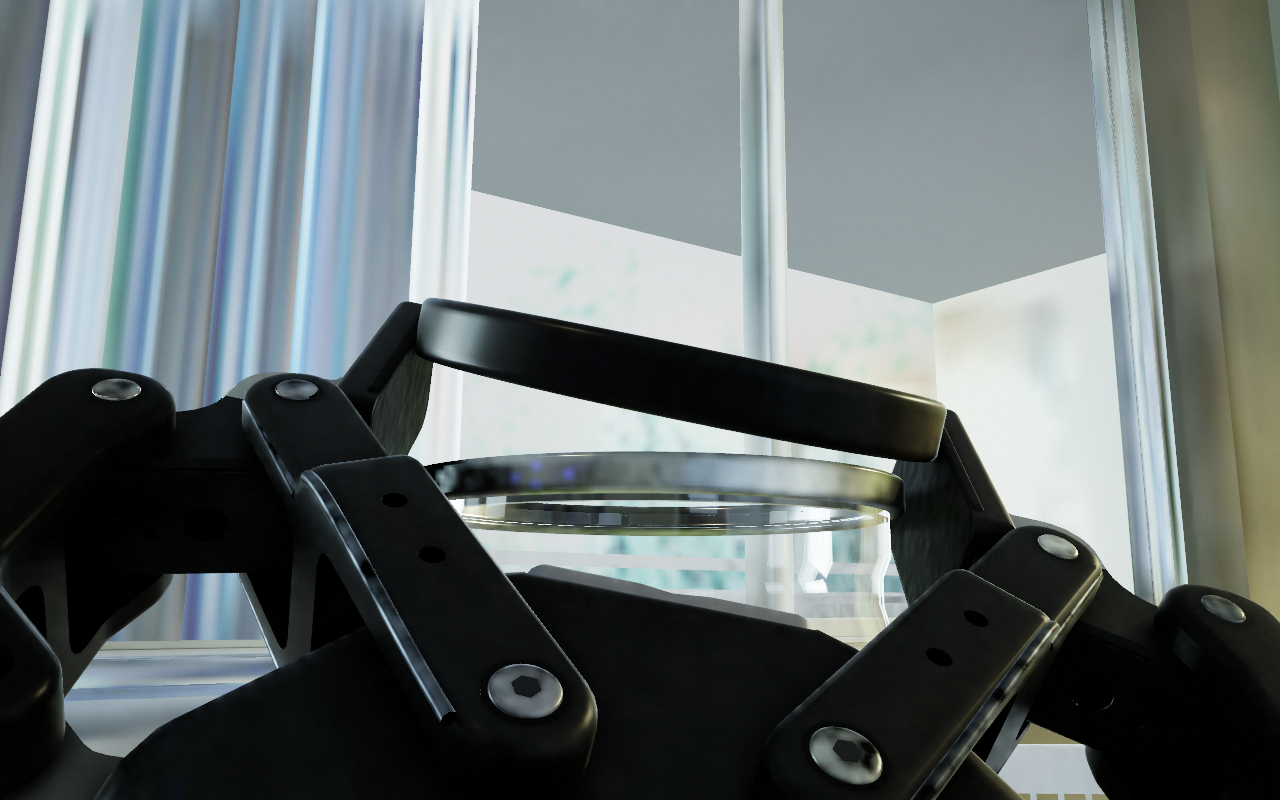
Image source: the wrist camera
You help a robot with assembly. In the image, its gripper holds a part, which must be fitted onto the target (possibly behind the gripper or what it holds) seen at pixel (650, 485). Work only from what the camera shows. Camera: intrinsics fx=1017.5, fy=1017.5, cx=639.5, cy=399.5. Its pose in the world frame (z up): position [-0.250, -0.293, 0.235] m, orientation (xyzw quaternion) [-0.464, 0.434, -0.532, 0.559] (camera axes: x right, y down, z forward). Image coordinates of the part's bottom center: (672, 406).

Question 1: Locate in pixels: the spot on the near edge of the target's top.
(646, 449)
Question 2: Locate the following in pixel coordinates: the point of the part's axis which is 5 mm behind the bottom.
(678, 375)
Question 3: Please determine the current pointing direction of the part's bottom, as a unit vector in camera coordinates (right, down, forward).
[-0.20, 0.98, 0.04]
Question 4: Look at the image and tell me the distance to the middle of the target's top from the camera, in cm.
15.7 cm
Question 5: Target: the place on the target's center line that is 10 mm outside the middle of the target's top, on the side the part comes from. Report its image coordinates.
(650, 421)
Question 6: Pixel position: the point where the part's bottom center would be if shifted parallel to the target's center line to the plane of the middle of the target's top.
(671, 486)
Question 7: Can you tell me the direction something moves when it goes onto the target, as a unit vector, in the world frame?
[0.00, 0.00, -1.00]
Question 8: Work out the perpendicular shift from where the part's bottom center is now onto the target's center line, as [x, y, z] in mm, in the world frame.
[-1.7, 3.3, 0.0]
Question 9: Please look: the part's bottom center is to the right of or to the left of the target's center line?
Right
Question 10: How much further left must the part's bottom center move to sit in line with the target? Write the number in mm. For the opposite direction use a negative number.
3.4
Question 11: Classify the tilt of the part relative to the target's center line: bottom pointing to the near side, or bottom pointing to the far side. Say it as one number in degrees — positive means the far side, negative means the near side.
13
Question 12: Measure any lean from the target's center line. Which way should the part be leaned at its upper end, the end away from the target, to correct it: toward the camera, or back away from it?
Back away from it
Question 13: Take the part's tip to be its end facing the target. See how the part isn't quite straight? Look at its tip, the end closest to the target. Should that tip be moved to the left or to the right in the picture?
Right
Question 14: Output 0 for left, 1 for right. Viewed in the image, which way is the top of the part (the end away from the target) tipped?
1
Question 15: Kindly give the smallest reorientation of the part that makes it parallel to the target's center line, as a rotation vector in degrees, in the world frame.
[-12, 12, 0]
